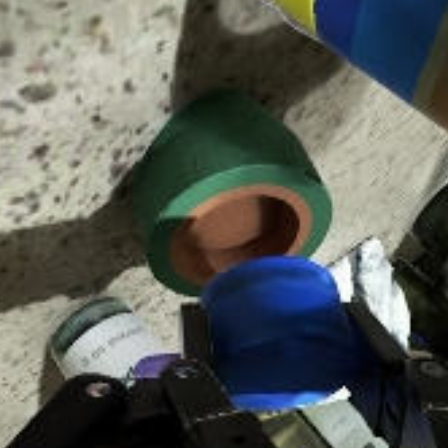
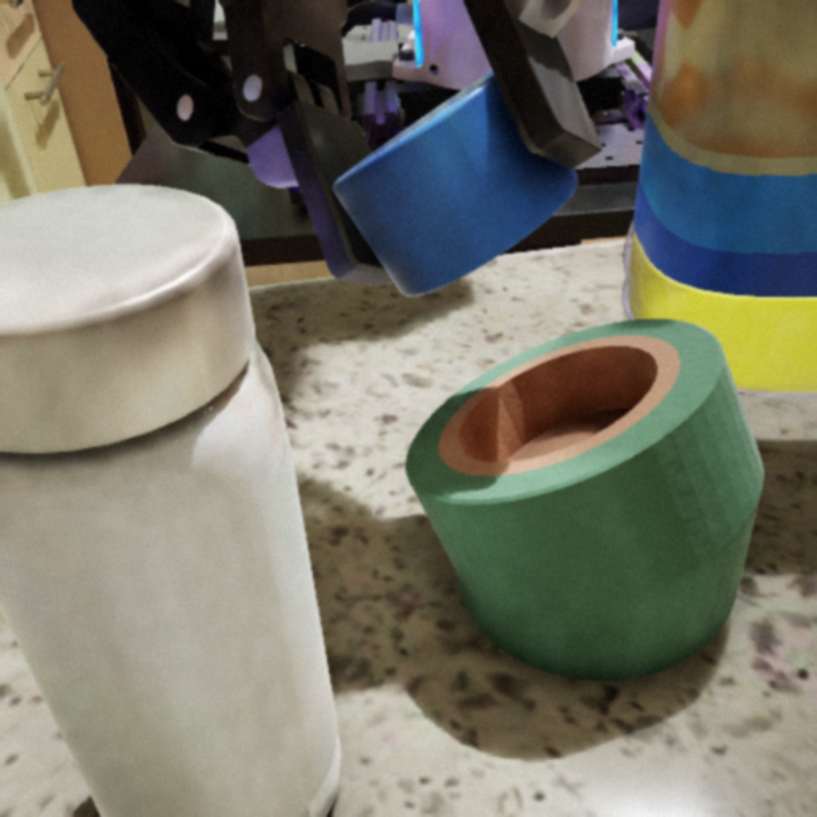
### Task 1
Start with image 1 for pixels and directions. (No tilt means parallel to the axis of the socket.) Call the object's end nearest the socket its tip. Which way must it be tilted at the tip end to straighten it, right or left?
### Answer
left
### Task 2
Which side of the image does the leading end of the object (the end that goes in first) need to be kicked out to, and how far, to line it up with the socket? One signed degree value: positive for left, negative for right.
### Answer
8°
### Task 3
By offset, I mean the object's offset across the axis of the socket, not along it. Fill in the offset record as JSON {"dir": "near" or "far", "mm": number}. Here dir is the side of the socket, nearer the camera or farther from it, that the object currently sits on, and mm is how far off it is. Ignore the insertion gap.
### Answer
{"dir": "near", "mm": 11}
